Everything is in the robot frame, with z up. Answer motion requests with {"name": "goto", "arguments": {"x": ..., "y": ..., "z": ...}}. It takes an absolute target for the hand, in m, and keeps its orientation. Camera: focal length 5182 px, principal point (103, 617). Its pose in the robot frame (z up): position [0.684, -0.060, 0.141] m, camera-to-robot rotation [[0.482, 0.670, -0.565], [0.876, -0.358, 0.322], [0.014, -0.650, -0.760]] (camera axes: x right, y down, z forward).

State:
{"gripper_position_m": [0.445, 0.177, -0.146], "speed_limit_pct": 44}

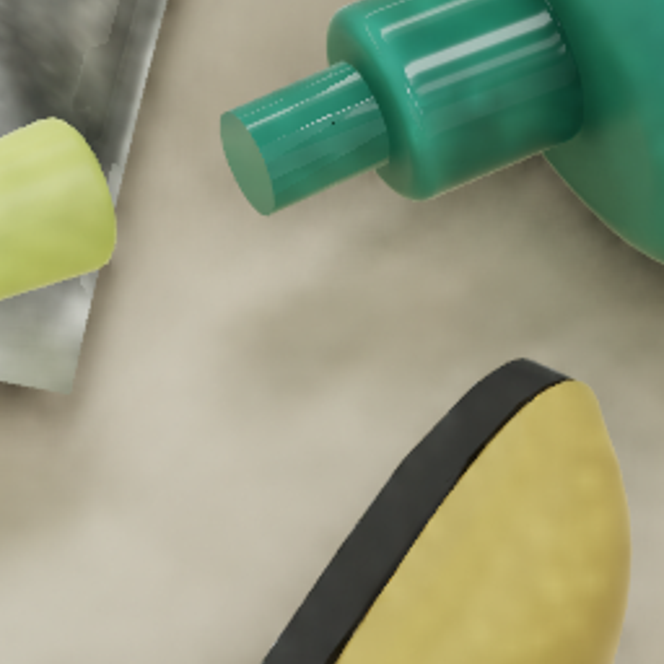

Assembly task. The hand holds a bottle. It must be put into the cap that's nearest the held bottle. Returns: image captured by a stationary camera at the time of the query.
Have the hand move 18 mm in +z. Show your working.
Now at [0.445, 0.177, -0.146]
Move by [0.000, 0.000, 0.018]
x: 0.445 + 0.000 = 0.445
y: 0.177 + 0.000 = 0.177
z: -0.146 + 0.018 = -0.128
Answer: {"name": "goto", "arguments": {"x": 0.445, "y": 0.177, "z": -0.128}}
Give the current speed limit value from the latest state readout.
44%
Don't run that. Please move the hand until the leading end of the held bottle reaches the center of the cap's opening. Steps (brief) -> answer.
Now at [0.445, 0.177, -0.146]
Move by [0.000, -0.015, 0.004]
x: 0.445 + 0.000 = 0.445
y: 0.177 - 0.015 = 0.162
z: -0.146 + 0.004 = -0.142
Answer: {"name": "goto", "arguments": {"x": 0.445, "y": 0.162, "z": -0.142}}
